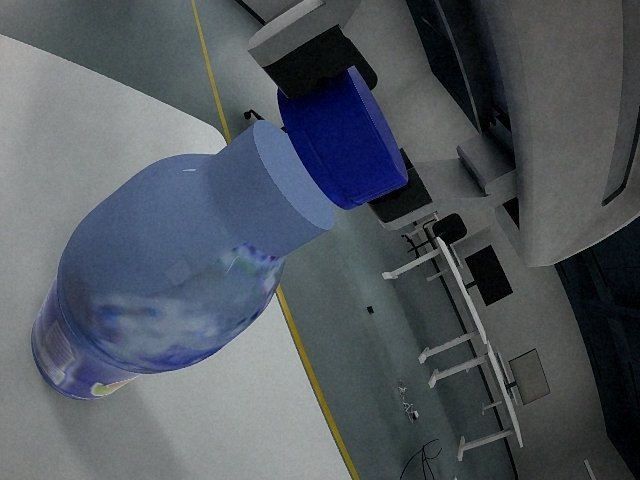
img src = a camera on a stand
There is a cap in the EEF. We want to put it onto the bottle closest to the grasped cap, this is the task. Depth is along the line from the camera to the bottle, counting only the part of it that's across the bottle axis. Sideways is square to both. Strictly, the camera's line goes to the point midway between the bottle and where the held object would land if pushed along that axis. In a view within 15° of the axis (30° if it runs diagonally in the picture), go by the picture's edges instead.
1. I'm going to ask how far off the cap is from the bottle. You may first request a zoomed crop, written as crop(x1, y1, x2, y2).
crop(200, 0, 460, 260)
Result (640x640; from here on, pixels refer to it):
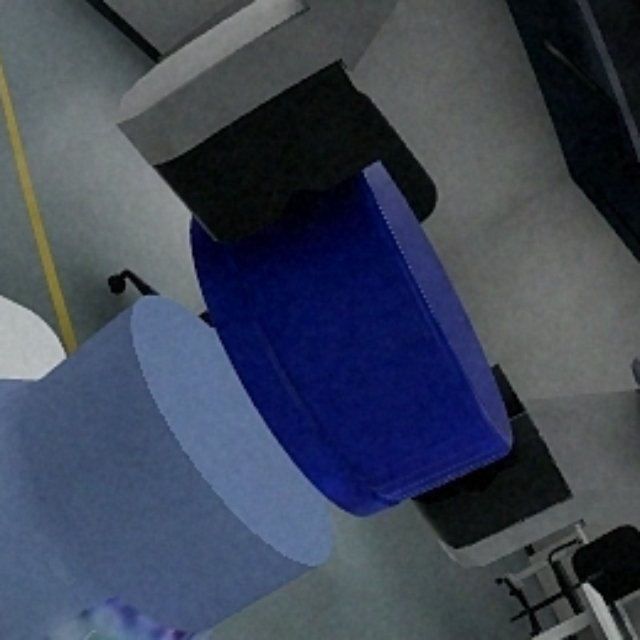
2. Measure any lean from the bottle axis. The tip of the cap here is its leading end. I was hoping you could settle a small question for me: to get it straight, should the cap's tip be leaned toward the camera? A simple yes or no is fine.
Yes
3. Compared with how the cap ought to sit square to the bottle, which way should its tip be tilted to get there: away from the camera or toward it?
Toward it
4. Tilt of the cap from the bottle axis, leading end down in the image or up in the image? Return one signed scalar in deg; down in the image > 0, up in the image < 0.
-7
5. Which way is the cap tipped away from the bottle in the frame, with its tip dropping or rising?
rising
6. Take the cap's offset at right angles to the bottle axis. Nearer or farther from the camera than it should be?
farther
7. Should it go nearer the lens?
Yes
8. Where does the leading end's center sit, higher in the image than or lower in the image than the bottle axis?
Higher
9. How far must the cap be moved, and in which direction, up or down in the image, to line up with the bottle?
3.1 mm down
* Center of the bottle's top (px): (241, 423)
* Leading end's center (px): (295, 352)
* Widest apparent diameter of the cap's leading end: 357 px
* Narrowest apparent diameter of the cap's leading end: 105 px
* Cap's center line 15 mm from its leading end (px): (414, 293)
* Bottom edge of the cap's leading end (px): (377, 507)
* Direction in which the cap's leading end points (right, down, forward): [-0.85, 0.34, 0.41]
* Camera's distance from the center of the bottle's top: 8.5 cm
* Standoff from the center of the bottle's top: 8.1 mm
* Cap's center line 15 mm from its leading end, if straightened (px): (407, 279)
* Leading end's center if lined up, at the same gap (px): (301, 382)
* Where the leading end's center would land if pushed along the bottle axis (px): (239, 392)
